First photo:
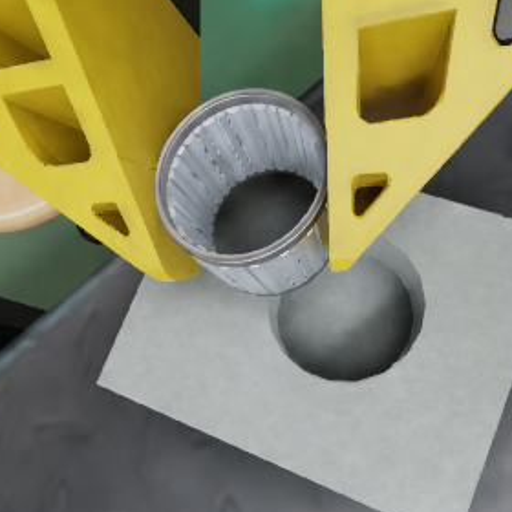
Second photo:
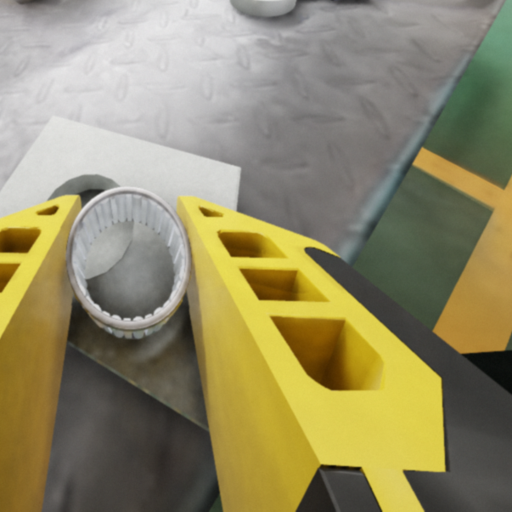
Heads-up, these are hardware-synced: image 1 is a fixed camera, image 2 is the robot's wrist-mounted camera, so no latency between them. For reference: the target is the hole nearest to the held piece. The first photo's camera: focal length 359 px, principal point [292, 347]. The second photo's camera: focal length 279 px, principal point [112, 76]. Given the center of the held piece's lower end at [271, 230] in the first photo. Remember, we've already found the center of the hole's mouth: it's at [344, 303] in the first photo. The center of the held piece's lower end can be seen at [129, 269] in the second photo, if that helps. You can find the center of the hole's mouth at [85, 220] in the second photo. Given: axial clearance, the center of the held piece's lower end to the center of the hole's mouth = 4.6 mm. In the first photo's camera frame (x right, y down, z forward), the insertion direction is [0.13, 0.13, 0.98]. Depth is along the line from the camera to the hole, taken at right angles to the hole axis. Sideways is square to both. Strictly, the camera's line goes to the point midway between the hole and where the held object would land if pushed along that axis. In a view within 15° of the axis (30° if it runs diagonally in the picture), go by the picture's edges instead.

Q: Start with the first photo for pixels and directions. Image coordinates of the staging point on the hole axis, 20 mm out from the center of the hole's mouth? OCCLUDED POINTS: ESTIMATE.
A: [345, 275]
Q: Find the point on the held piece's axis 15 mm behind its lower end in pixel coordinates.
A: [251, 196]
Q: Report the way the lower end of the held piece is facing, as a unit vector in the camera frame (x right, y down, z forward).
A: [0.20, 0.12, 0.97]
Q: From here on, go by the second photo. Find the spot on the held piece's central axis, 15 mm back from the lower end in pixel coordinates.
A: [128, 255]
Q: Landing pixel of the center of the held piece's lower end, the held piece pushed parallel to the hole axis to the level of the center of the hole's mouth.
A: [130, 273]
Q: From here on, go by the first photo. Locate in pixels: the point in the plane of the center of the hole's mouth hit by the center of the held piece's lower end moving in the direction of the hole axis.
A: [275, 239]
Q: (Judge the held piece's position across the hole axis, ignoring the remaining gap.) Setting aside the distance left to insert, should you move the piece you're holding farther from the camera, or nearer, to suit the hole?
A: Nearer
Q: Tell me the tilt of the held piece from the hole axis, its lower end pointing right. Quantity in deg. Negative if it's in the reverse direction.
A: +4
